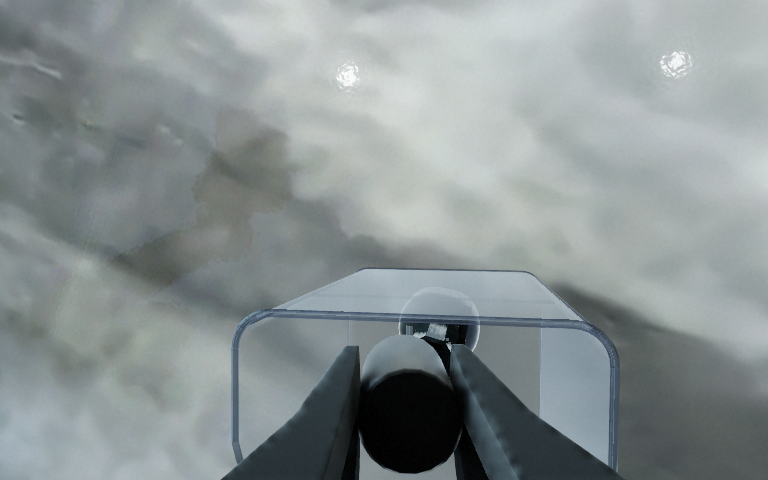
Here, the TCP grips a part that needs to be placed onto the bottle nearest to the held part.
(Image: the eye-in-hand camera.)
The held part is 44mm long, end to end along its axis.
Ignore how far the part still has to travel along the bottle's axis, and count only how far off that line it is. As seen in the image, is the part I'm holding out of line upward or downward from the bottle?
upward
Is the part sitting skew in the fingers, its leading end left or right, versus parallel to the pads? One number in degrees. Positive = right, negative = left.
0.2
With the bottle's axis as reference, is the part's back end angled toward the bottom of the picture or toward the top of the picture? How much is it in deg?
up, 5.4°
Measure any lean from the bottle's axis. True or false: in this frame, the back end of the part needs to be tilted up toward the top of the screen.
False
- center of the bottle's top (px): [428, 360]
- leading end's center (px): [403, 374]
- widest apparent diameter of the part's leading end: 82 px
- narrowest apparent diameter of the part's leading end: 80 px
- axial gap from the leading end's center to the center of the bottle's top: 32.2 mm
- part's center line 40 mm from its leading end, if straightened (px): [374, 436]
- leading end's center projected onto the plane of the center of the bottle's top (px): [416, 345]
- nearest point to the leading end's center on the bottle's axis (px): [418, 393]
